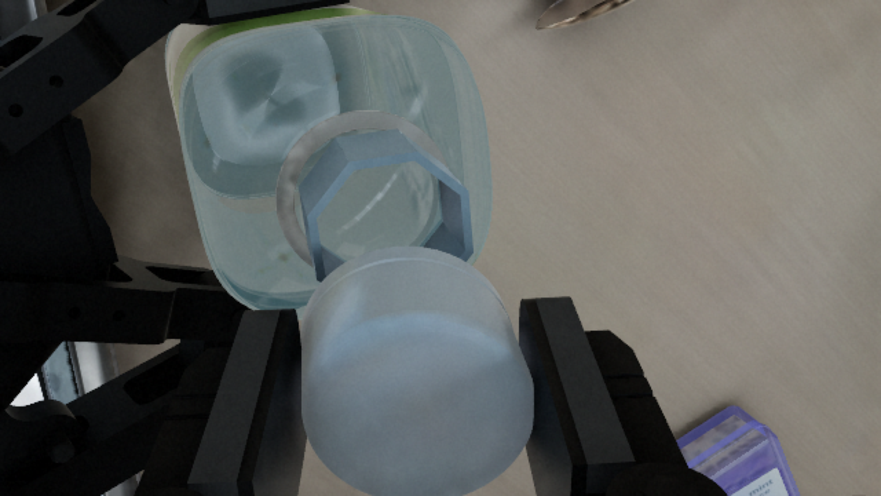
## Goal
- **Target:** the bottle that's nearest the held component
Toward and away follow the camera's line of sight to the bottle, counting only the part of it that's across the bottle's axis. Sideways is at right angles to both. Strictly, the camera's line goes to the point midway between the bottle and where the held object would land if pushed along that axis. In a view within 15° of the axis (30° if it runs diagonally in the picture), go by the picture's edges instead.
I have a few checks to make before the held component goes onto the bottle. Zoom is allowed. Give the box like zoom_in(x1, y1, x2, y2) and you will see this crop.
zoom_in(80, 26, 550, 496)
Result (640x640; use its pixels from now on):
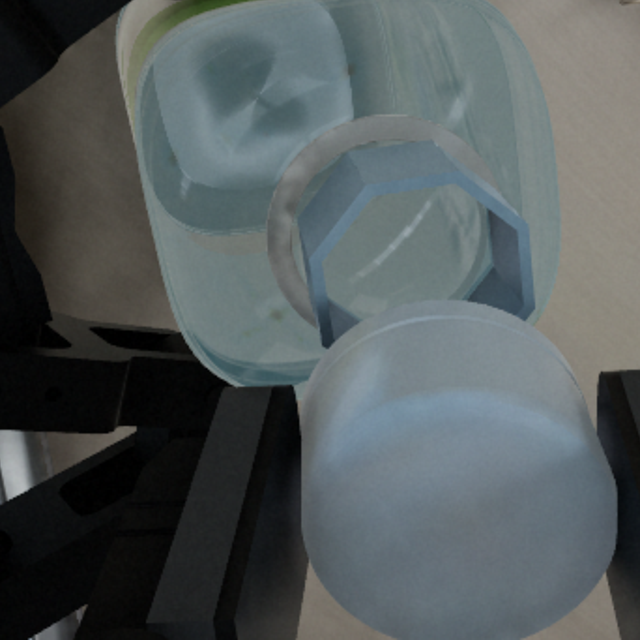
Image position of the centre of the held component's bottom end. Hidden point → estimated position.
(443, 425)
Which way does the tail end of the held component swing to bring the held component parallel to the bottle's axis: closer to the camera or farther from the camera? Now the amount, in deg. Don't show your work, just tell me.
Closer, 2°
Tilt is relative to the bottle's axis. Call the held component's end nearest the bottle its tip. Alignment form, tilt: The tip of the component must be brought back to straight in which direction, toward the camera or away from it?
The tip must be brought back 2° away from the camera.
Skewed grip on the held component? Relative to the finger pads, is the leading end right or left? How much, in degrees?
0°
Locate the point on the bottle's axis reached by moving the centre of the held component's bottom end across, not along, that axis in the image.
(439, 311)
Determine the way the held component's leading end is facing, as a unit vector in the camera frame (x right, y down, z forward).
[-0.05, -0.45, 0.89]
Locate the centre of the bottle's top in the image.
(424, 285)
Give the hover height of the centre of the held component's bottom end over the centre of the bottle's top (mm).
9 mm
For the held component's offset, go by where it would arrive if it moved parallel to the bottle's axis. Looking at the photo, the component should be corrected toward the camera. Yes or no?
Yes
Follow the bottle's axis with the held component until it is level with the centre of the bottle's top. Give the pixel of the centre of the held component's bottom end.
(429, 392)
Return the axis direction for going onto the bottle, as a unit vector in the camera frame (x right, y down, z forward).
[-0.23, -0.33, 0.91]
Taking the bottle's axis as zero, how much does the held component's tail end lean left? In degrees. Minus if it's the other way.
+12
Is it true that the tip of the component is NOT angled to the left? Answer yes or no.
yes
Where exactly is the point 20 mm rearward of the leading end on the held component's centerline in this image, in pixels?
(445, 537)
